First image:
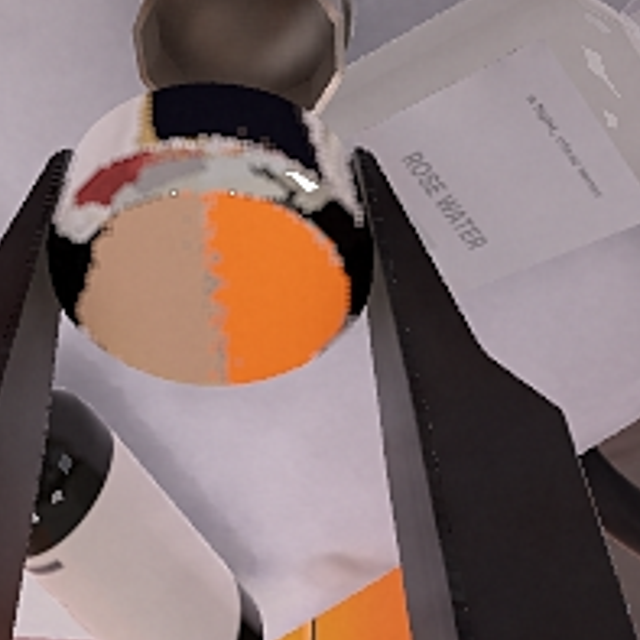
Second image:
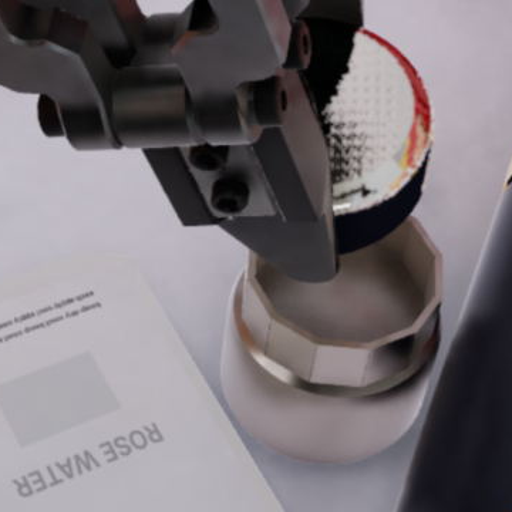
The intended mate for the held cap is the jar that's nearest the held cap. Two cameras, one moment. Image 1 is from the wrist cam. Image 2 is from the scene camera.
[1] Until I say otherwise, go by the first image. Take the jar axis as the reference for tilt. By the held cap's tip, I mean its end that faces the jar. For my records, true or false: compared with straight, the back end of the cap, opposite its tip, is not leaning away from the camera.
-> False

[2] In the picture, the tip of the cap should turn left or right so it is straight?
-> right

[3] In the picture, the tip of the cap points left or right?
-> left

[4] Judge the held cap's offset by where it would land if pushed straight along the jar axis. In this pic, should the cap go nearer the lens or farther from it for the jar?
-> Nearer

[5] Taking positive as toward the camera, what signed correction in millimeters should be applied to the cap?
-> +9.9 mm
